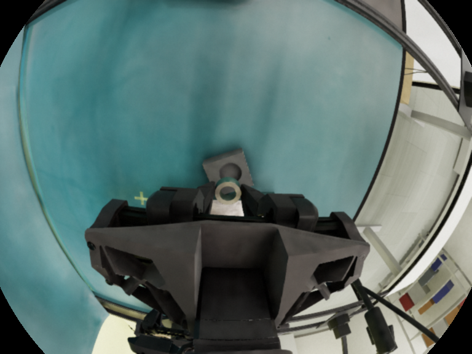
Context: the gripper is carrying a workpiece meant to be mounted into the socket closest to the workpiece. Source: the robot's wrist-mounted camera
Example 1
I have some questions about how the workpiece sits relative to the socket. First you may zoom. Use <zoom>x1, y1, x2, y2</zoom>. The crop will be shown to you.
<zoom>180, 120, 280, 220</zoom>
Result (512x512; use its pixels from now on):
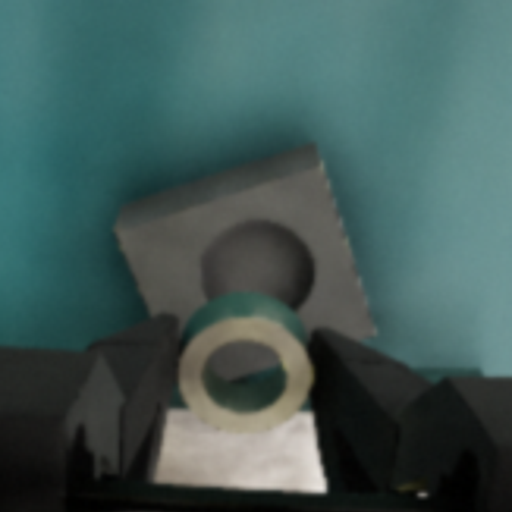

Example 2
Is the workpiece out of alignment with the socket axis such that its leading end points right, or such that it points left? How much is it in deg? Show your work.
Leading end at (244, 350)
10 mm back along its center line: (244, 376)
If it were straight, that would be at (244, 376)
The difference has a component of 0.1 px left
At about 5.47 px/mm, that's 0.1 / 5.47 = 0.0 mm
Its back end leans asin(0.0 / 10) = 0° that way
=> 0°

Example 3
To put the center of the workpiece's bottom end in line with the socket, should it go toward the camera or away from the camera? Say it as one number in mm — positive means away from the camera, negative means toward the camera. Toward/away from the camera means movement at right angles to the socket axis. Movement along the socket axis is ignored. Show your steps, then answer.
Leading end at (244, 350), socket at (257, 274)
Gap along the axis ≈ 48.0 mm
Pushed straight in, it lands at (243, 251)
Its miss has a component of 22.7 px toward the camera
Scale that way ≈ 3.8 px/mm
Offset = 22.7 / 3.8 = 6.0 mm
=> 6.0
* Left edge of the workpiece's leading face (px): (179, 351)
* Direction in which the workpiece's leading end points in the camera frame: [-0.04, -0.42, 0.90]
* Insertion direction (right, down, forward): [-0.04, -0.43, 0.90]
